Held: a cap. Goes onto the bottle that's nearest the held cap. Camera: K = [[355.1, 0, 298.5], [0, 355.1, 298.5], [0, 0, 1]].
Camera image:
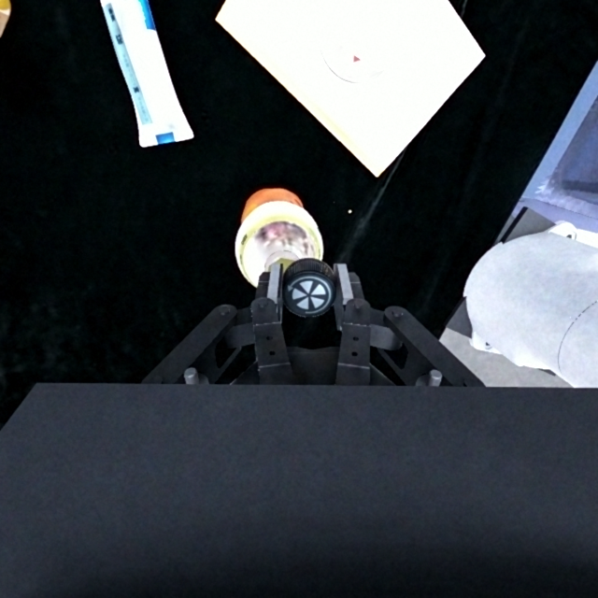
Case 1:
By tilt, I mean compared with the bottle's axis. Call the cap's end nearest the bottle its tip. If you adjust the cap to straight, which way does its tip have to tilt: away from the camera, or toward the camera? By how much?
Away from the camera, 8 degrees
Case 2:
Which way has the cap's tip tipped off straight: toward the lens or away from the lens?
Toward the lens, by 8°.
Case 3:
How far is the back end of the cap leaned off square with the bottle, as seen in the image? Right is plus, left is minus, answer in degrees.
-8°
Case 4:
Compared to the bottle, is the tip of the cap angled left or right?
Right.
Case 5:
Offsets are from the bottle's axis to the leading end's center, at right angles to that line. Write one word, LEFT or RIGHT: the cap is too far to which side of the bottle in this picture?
RIGHT
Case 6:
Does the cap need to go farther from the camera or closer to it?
Closer to the camera, by 4.7 mm.
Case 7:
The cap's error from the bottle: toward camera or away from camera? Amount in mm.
Away from camera, 4.7 mm.
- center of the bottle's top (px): x=284, y=275
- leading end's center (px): x=308, y=281
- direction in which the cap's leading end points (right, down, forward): [0.01, -0.54, 0.84]
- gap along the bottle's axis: 9.1 mm
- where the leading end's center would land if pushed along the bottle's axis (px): x=306, y=276
